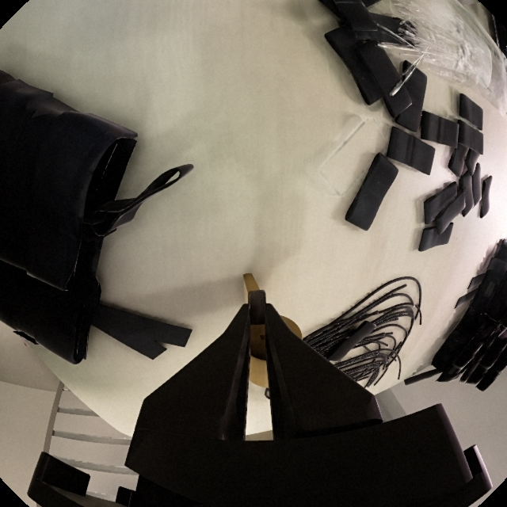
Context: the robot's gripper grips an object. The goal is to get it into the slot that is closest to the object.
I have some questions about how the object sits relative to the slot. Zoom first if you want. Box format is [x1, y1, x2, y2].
[210, 270, 310, 370]
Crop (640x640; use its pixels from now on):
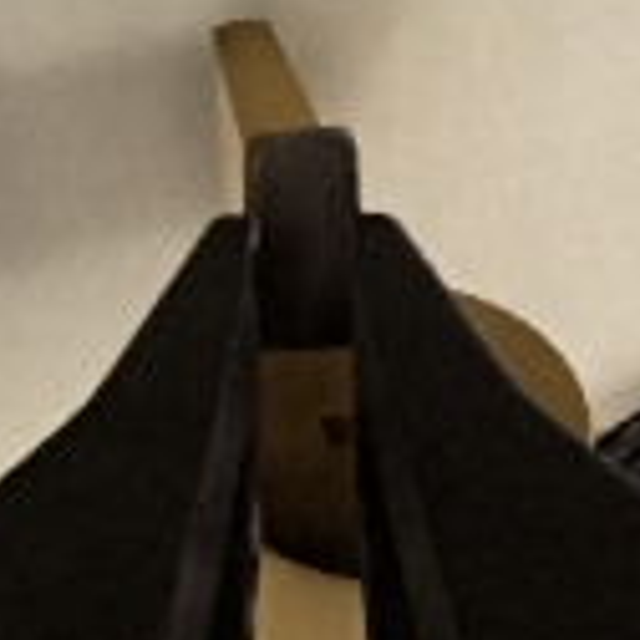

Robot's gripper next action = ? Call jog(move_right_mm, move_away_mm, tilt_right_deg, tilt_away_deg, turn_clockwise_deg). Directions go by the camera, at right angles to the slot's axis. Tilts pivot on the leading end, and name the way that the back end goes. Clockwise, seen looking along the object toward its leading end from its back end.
jog(7.0, -1.7, 1, -7, -12)

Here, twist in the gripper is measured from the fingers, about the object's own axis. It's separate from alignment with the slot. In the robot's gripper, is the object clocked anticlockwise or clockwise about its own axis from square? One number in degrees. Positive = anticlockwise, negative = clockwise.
1

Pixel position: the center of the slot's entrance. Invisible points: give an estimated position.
[391, 419]

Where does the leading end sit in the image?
[305, 344]

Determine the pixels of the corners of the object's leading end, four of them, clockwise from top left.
[247, 341], [362, 336], [363, 347], [247, 352]

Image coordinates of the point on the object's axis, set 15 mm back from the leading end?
[298, 191]

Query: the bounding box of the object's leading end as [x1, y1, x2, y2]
[247, 336, 363, 352]

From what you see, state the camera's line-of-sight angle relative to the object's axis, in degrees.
50

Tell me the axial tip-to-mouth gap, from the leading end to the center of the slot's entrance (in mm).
7

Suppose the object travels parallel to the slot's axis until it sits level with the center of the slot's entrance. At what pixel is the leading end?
[307, 404]
